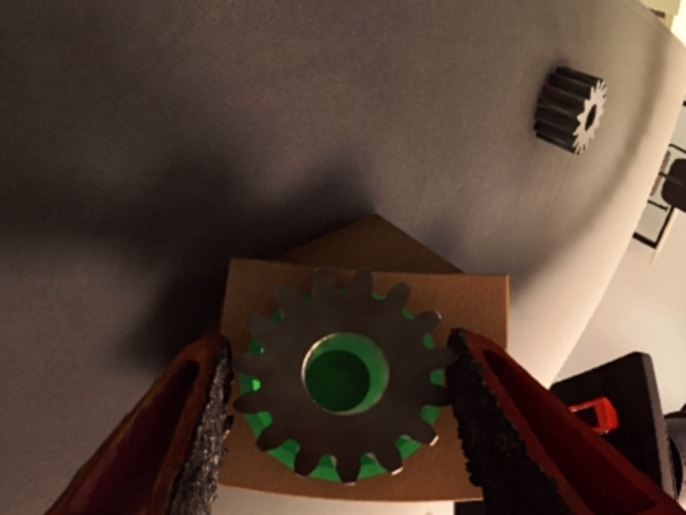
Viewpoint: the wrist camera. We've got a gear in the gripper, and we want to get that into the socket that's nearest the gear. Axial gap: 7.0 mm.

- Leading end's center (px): (337, 380)
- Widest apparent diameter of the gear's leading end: 180 px
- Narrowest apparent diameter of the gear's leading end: 172 px
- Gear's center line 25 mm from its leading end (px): (345, 373)
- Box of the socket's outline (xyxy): [253, 302, 429, 469]
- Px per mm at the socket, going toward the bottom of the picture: 3.9
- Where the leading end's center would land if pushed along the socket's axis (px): (337, 378)

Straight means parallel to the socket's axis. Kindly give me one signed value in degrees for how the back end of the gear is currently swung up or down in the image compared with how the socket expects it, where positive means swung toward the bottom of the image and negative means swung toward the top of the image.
-8°

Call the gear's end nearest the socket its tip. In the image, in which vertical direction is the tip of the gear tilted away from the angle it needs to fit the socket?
Down

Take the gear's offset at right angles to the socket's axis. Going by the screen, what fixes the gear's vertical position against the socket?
Bring it lower

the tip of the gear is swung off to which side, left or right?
left

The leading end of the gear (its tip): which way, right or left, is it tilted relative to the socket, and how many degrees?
Left, 3°
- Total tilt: 8°
